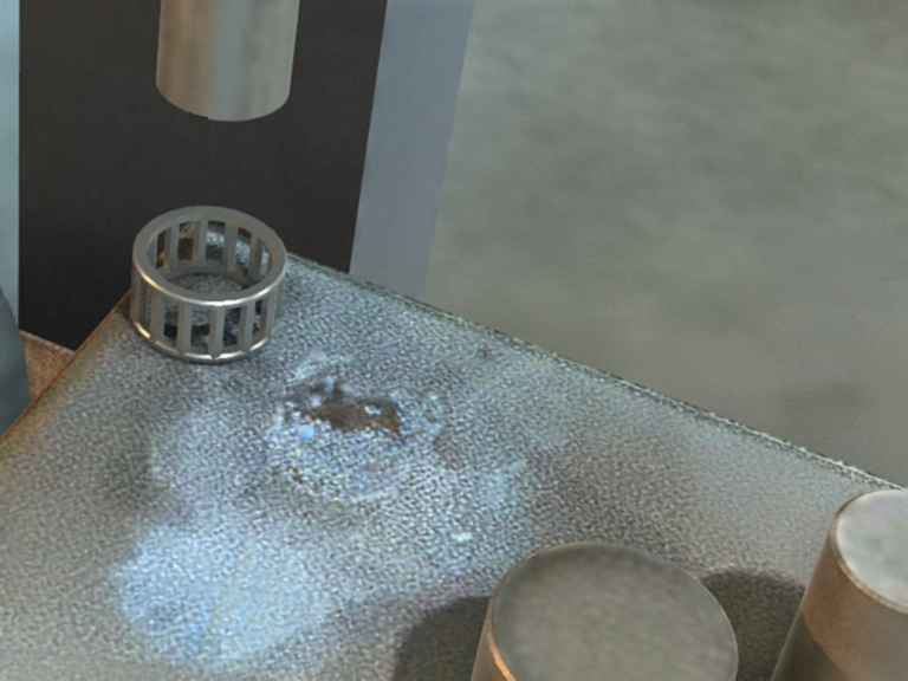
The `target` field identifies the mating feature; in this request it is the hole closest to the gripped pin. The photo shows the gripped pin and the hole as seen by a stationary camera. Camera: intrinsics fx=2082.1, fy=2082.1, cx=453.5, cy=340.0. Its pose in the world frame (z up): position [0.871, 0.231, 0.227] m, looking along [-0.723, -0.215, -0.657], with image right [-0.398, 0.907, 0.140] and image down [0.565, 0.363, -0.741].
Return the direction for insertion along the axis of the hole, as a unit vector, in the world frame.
[0.00, 0.00, -1.00]

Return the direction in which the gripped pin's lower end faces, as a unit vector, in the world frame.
[0.07, 0.03, -1.00]

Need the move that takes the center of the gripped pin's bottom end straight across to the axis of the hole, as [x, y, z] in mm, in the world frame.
[-2.1, -0.7, 0.0]

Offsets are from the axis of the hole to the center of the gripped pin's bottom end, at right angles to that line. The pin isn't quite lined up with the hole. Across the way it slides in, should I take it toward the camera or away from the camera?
away

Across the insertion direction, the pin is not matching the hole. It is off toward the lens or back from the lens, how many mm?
Toward the lens, 2.2 mm.

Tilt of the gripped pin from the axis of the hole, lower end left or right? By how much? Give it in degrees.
0°

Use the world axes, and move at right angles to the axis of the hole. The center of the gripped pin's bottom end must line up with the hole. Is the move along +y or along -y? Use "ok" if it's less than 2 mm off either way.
ok

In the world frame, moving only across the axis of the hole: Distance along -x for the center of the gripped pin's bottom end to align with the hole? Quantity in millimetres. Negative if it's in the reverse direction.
+2.1

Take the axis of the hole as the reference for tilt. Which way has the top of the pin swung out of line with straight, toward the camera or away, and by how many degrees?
Away from the camera, 4°

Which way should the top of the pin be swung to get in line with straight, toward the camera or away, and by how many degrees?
Toward the camera, 4°
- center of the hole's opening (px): (210, 252)
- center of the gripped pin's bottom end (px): (222, 87)
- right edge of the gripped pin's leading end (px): (289, 94)
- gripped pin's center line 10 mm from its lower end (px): (228, 29)
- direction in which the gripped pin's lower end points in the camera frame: [-0.14, 0.79, 0.60]
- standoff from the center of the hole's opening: 33.8 mm
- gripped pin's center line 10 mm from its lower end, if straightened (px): (227, 31)
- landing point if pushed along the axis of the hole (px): (208, 261)
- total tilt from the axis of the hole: 4°
